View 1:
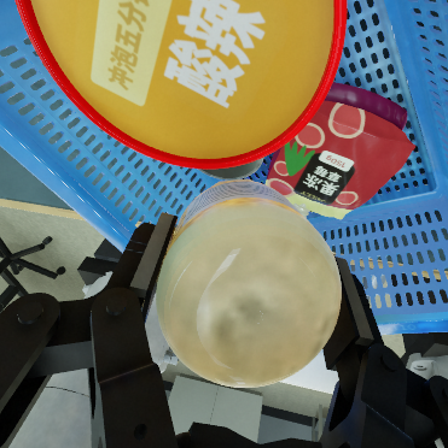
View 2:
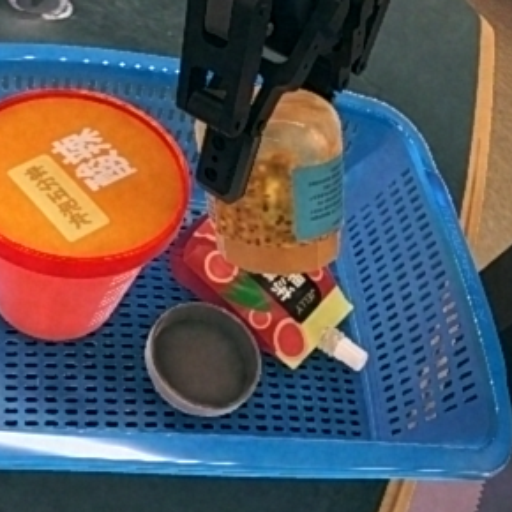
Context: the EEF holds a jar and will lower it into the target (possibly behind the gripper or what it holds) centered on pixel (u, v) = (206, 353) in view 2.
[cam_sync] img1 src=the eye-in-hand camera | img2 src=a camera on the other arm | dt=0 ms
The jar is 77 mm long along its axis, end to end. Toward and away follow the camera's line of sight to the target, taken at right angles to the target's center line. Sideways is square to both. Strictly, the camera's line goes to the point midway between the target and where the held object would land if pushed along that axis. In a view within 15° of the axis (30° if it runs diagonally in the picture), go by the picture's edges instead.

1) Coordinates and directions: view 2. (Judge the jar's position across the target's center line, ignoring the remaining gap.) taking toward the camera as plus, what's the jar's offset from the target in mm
-31.5 mm

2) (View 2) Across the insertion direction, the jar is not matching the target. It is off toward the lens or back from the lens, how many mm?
Back from the lens, 31.5 mm.

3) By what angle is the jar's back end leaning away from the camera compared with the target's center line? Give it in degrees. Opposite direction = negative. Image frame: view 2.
14

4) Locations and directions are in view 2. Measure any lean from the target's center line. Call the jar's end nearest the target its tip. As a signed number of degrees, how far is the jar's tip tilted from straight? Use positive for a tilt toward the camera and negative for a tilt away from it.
+14°
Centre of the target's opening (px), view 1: (221, 146)
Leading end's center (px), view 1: (237, 232)
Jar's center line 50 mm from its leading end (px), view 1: (246, 275)
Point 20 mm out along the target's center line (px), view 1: (214, 161)
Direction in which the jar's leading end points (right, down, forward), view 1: [-0.10, -0.13, 0.99]
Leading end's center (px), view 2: (278, 244)
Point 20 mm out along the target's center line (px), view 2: (217, 339)
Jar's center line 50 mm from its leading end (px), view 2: (270, 151)
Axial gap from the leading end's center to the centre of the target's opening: 79.7 mm
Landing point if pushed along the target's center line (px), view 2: (228, 316)
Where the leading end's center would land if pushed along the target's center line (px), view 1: (260, 152)
